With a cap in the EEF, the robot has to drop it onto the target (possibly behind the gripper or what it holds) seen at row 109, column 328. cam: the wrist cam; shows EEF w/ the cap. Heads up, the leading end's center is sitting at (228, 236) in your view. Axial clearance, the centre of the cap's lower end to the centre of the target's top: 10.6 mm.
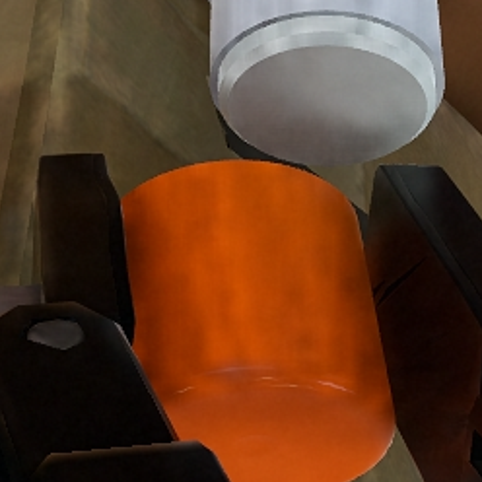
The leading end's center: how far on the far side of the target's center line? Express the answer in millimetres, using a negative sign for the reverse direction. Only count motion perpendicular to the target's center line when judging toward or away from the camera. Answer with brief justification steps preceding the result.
Leading end at (228, 236), target at (328, 109)
Gap along the axis ≈ 10.6 mm
Pushed straight on, it lands at (229, 156)
Its miss has a component of 47.3 px away from the camera
Scale that way ≈ 5.6 px/mm
Offset = 47.3 / 5.6 = 8.4 mm
Final answer: 8.4

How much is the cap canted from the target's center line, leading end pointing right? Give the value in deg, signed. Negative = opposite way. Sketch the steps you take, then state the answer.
Leading end at (228, 236)
20 mm back along its center line: (244, 400)
If it were straight, that would be at (224, 402)
The difference has a component of 20.9 px right
At about 10.13 px/mm, that's 20.9 / 10.13 = 2.1 mm
Its rear end leans asin(2.1 / 20) = 6° that way, so its leading end points left
Final answer: -6

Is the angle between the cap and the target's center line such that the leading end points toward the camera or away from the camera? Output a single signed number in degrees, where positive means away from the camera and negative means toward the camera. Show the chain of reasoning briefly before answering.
Leading end at (228, 236)
20 mm back along its center line: (244, 400)
If it were straight, that would be at (224, 402)
The difference has a component of 1.8 px toward the camera
At about 4.78 px/mm, that's 1.8 / 4.78 = 0.4 mm
Its rear end leans asin(0.4 / 20) = 1° that way, so its leading end points away from the camera
Final answer: 1
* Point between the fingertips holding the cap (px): (227, 242)
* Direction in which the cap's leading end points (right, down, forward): [0.00, -0.78, 0.63]
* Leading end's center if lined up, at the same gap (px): (329, 191)
